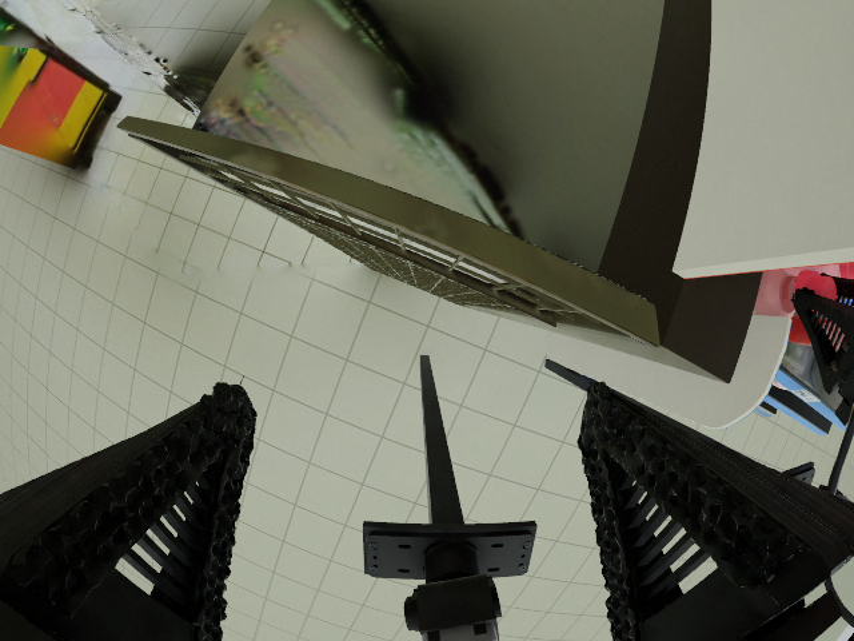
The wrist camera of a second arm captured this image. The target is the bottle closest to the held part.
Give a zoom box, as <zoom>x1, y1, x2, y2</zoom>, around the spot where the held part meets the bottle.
<zoom>714, 210, 854, 350</zoom>
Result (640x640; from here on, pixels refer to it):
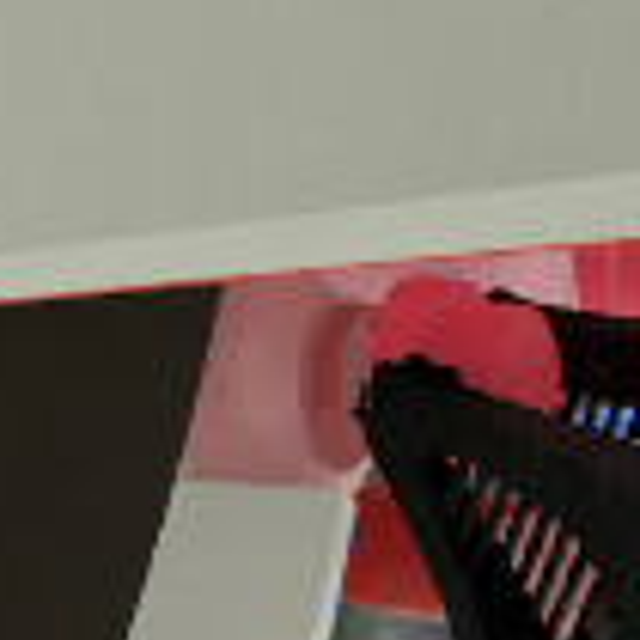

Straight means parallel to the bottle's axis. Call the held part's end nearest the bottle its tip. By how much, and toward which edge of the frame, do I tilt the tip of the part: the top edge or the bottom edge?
3.8° toward the bottom edge

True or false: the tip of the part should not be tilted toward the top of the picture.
True

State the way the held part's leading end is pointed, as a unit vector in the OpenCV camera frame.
[0.04, -0.14, 0.99]

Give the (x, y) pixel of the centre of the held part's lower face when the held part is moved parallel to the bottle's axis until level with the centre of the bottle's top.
[359, 374]

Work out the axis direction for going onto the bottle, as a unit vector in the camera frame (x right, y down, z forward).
[-0.03, -0.07, 1.00]

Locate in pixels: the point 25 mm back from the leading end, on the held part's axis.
[519, 388]

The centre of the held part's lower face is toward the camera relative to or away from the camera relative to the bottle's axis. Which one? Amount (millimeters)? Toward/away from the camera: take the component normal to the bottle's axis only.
Unclear from this view: probably between 12.0 mm toward and 1.0 mm toward. I'd look again from closer, or from another side.

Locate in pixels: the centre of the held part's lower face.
[417, 375]

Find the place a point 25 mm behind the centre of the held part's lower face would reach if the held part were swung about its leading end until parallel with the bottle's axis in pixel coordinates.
[523, 378]

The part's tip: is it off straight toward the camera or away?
Away, by 3.8°.

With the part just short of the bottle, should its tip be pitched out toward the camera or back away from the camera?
Out toward the camera

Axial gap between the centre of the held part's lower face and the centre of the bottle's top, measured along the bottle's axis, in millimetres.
14.5 mm

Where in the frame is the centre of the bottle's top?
[377, 381]
